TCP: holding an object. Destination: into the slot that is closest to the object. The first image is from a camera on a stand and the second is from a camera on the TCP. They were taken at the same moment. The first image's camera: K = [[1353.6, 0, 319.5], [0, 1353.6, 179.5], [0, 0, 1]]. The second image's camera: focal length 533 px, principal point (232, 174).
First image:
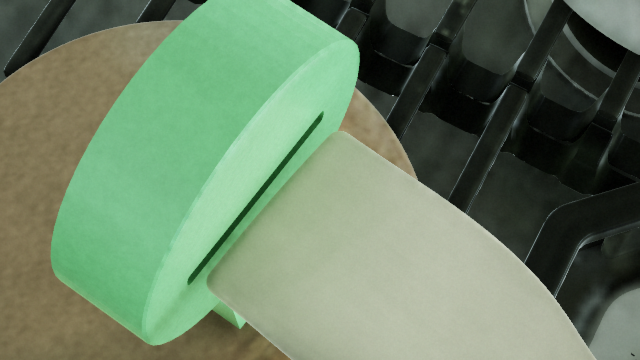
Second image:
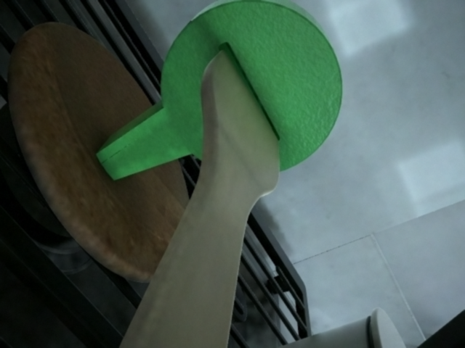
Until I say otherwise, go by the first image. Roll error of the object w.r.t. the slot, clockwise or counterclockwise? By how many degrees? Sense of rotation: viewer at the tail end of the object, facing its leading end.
3° counterclockwise

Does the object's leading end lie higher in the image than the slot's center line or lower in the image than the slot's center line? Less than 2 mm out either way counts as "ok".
ok

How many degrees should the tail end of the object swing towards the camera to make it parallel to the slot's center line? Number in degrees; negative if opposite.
-2

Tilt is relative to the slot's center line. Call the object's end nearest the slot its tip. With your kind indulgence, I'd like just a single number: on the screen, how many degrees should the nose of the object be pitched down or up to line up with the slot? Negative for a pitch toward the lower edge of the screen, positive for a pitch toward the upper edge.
-3°

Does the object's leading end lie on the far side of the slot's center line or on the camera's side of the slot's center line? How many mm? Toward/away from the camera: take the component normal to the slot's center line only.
0 mm
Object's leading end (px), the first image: (268, 202)
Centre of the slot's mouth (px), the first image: (257, 196)
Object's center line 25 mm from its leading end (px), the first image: (339, 255)
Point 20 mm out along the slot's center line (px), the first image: (316, 235)
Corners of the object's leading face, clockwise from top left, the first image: (329, 129), (329, 133), (204, 277), (204, 274)
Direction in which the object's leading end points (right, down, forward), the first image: [-0.78, -0.58, 0.23]
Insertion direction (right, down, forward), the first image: [-0.81, -0.54, 0.20]
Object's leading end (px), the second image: (250, 96)
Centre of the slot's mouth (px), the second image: (250, 94)
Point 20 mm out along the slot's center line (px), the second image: (248, 105)
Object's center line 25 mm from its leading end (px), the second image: (246, 109)
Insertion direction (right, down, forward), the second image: [0.09, -0.43, 0.90]
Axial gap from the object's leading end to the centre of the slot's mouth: 4 mm
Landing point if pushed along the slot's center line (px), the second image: (250, 95)
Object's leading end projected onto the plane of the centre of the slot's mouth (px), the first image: (258, 195)
